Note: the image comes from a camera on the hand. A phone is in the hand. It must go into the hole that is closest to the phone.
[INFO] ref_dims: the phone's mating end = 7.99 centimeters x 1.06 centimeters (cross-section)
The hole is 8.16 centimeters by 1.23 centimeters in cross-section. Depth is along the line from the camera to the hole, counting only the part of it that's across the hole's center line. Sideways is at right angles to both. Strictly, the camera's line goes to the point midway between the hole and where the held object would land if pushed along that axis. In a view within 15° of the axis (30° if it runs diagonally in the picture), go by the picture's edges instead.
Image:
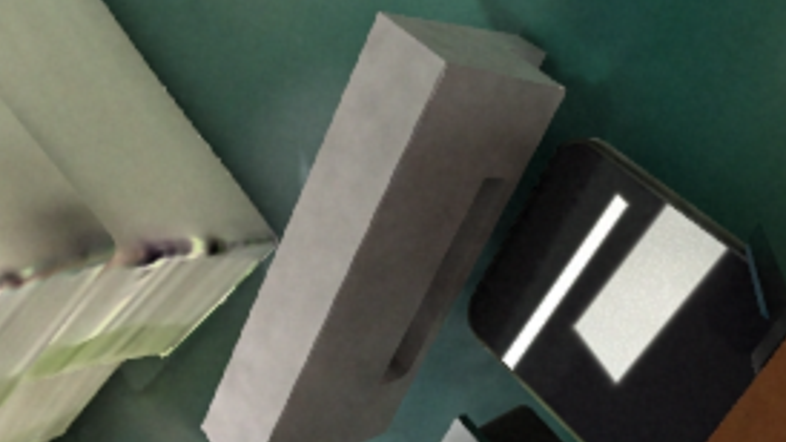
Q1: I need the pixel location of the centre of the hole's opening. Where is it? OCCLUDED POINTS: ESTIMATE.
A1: (442, 284)
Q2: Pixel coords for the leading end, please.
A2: (518, 225)
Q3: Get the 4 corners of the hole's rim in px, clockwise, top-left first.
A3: (484, 177), (510, 177), (406, 376), (377, 386)
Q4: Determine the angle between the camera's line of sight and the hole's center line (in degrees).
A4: 61°
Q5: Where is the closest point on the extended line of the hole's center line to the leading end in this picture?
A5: (448, 290)
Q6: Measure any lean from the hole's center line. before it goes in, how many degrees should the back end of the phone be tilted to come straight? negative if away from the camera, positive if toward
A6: +4°
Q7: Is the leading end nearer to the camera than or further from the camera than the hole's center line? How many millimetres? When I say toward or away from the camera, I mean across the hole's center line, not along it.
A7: further, 5 mm
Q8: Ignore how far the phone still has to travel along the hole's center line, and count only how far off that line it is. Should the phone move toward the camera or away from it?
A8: toward
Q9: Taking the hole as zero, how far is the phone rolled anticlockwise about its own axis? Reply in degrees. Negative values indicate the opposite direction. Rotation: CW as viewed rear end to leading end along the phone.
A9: -1
